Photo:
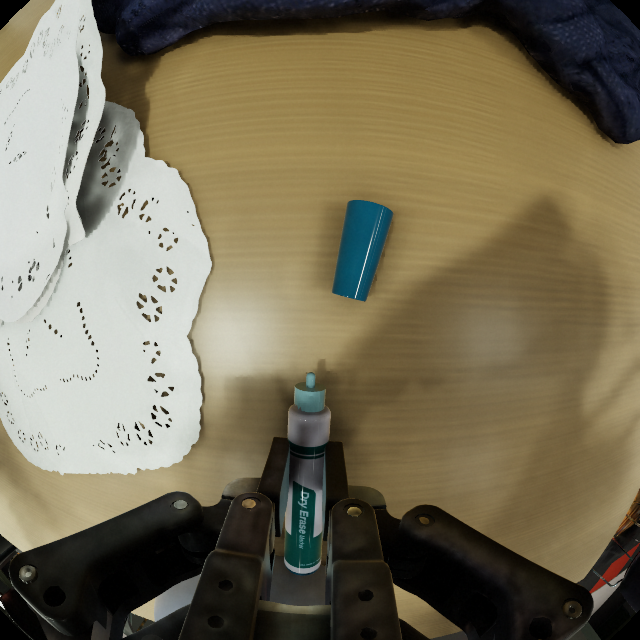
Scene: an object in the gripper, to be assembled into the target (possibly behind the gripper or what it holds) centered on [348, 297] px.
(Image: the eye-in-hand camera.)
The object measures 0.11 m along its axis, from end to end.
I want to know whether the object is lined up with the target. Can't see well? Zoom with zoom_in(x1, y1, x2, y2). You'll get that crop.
zoom_in(210, 260, 430, 480)
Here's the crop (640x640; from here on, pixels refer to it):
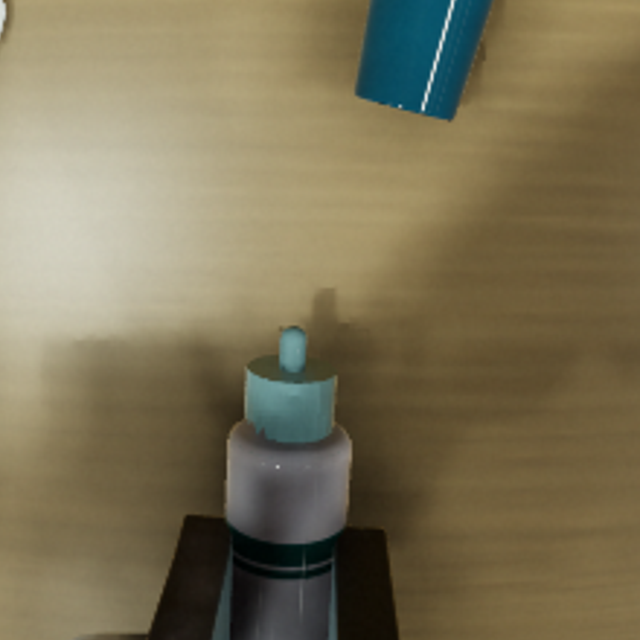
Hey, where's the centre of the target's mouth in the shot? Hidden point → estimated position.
(403, 108)
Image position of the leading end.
(294, 325)
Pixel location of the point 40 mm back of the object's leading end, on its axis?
(281, 589)
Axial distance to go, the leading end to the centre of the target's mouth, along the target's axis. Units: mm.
30 mm
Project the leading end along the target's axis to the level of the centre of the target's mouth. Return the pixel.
(352, 96)
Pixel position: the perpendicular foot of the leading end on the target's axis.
(344, 332)
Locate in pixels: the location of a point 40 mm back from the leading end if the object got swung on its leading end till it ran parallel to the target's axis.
(229, 580)
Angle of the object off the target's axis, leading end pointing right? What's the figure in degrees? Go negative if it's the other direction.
-11
